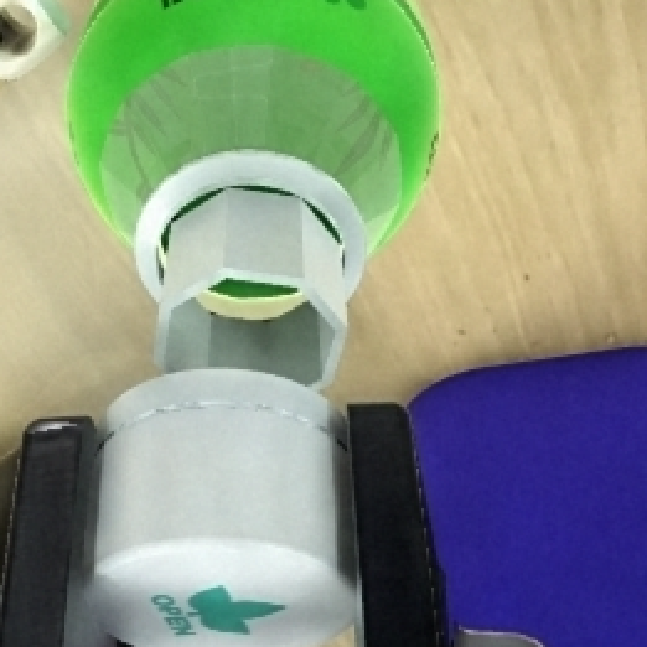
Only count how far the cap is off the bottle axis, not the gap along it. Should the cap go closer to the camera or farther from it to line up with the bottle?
Closer

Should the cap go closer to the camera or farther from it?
Closer

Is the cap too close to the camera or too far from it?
Too far

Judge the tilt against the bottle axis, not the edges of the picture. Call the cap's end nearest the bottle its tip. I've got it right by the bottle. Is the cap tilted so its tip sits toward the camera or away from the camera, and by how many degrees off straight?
Tip toward the camera, 7°

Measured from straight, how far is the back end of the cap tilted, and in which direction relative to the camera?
7°, away from the camera

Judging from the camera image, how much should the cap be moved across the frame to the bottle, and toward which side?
2.3 mm toward the right

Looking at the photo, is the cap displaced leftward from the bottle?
Yes

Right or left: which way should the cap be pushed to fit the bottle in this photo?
It should be pushed to the right.
